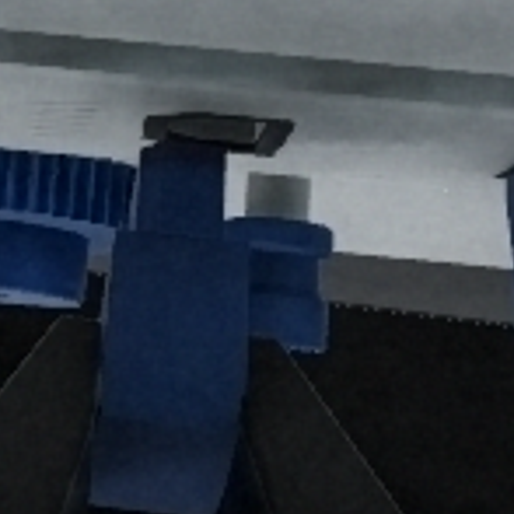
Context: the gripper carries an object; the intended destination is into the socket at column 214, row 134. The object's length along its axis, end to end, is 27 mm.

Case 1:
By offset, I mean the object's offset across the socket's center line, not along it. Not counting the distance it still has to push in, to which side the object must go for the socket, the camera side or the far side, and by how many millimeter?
To the far side, 10.5 mm.
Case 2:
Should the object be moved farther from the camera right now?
Yes
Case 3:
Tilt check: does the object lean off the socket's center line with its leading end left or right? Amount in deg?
1° left
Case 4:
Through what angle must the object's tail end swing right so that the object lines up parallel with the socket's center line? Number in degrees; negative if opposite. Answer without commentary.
-1
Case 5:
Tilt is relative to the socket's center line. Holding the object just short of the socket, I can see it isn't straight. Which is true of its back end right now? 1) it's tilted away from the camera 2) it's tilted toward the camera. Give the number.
2
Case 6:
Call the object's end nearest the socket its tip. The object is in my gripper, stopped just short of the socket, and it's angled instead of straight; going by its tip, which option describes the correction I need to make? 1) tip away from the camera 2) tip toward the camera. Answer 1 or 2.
2
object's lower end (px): (174, 185)
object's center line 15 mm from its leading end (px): (166, 335)
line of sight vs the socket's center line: 80°
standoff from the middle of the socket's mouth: 7.0 mm
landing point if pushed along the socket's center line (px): (179, 113)
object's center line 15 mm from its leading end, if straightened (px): (163, 349)
